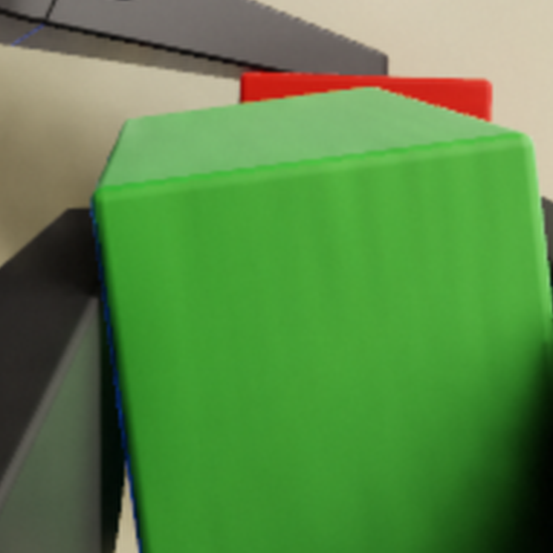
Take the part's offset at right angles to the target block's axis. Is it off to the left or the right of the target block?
left
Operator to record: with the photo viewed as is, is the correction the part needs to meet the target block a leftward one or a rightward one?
Rightward
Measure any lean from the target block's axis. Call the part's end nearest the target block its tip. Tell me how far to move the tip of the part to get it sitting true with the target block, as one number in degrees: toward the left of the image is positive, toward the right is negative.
-6°
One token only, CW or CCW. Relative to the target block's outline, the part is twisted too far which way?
CCW
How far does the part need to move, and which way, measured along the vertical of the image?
2.1 mm toward the top
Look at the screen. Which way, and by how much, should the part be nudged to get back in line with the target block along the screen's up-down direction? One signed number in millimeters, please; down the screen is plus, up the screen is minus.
-2.1 mm
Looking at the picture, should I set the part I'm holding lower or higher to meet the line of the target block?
higher
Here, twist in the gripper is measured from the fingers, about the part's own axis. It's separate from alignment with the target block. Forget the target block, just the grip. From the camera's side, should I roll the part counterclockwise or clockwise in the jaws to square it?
clockwise
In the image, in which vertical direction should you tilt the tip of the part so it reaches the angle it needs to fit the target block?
Down
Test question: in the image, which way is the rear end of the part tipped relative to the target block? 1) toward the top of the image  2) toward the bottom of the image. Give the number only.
2
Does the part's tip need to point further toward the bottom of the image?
Yes
